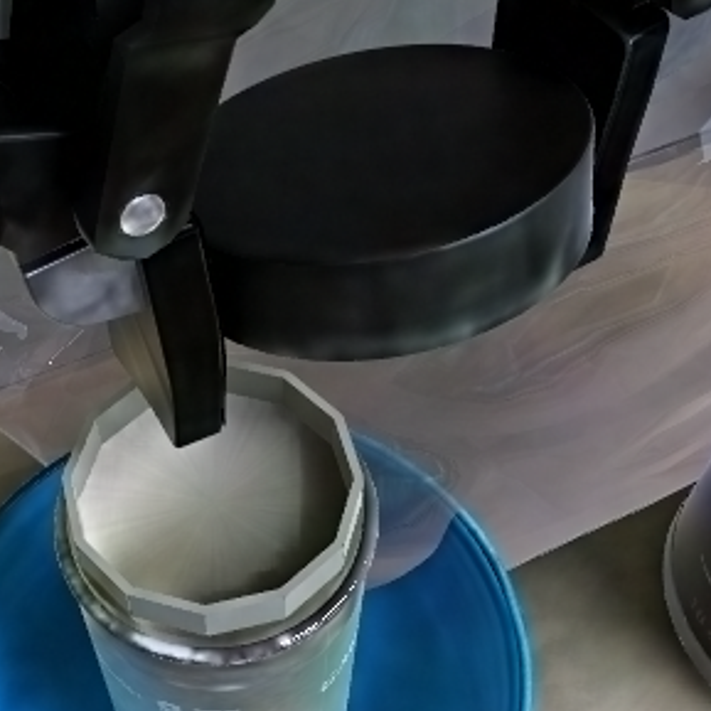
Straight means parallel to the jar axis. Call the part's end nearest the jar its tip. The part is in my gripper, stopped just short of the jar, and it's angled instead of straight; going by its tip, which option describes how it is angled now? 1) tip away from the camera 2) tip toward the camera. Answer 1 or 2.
2
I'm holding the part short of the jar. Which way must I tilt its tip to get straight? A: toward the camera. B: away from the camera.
B
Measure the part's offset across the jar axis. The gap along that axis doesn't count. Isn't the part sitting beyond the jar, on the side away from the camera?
Yes
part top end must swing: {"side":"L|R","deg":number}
{"side":"R","deg":8.9}
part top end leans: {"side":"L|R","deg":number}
{"side":"L","deg":8.9}
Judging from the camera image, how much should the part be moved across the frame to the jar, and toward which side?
21.7 mm toward the left
